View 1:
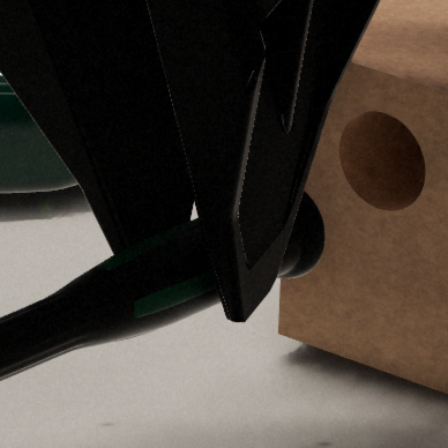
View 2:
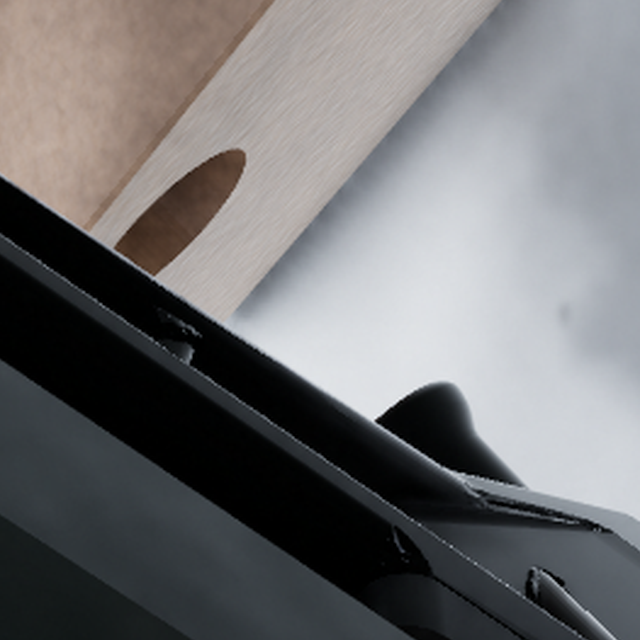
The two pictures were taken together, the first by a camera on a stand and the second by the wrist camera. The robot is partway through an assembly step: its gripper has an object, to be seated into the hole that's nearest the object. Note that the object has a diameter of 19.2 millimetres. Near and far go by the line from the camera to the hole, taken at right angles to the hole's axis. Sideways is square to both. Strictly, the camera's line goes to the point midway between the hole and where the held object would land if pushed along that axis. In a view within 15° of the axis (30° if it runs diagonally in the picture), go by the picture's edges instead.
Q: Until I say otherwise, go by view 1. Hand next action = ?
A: Tilt the object's rear end 3° toward the bottom of the picture and 3° away from the viewer, pivoting on its leading end. Shift the object 2 mm toward the top of the picture and 5 mm toward the viewer. Then push it straight in.
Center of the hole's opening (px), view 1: (382,161)
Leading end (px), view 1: (288,226)
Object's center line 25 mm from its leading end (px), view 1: (210,259)
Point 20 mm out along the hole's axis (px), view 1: (322,193)
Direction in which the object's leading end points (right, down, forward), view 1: [0.53, -0.23, 0.81]
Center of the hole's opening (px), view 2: (168,228)
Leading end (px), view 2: (371,439)
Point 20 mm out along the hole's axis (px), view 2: (316,377)
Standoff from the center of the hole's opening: 27 mm
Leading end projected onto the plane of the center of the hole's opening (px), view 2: (176,241)
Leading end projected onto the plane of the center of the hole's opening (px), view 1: (370,181)
